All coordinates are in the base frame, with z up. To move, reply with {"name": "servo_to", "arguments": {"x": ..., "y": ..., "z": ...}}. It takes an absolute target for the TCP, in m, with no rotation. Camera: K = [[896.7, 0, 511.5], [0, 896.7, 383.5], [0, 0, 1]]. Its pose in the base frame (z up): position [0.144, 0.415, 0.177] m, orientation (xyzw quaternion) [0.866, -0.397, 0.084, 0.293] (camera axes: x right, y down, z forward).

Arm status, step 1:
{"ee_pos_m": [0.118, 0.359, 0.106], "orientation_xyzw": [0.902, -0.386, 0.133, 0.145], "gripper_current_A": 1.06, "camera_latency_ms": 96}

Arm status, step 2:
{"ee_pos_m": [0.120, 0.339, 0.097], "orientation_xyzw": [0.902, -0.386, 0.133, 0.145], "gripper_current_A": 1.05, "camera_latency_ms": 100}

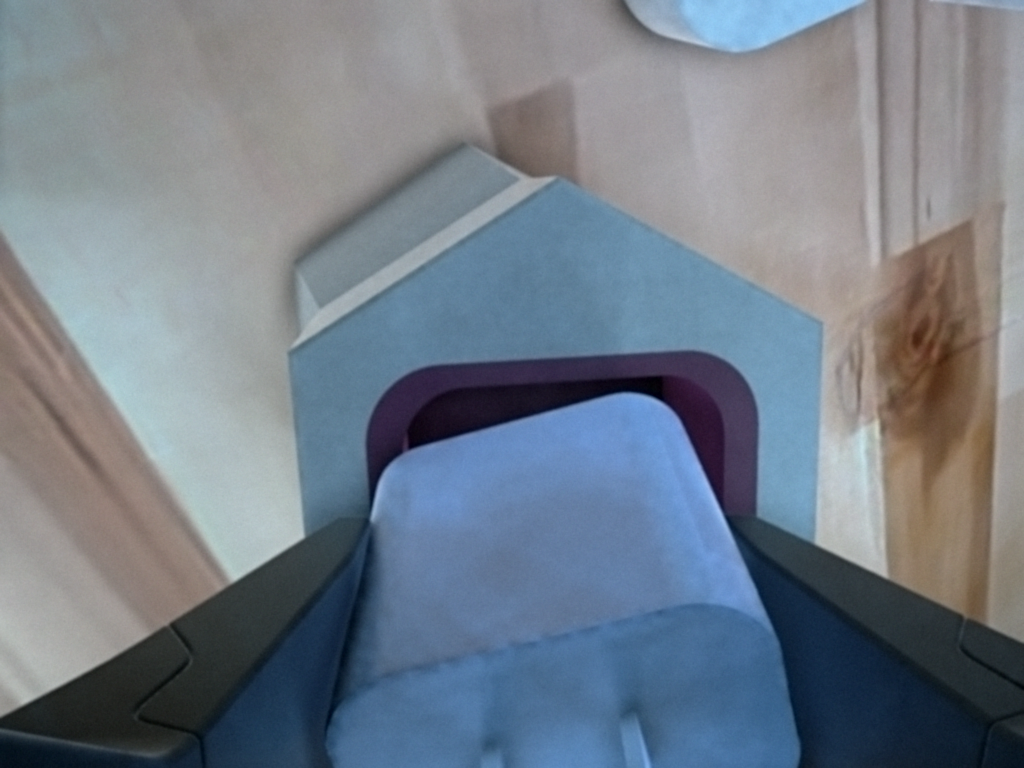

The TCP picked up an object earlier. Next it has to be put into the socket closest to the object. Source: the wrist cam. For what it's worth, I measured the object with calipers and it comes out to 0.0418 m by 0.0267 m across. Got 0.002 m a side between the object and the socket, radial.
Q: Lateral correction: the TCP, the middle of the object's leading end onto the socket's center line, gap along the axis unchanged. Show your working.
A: Now at [0.120, 0.339, 0.097]
Move by [0.003, -0.003, 0.001]
x: 0.120 + 0.003 = 0.123
y: 0.339 - 0.003 = 0.336
z: 0.097 + 0.001 = 0.098
So: {"name": "servo_to", "arguments": {"x": 0.123, "y": 0.336, "z": 0.098}}
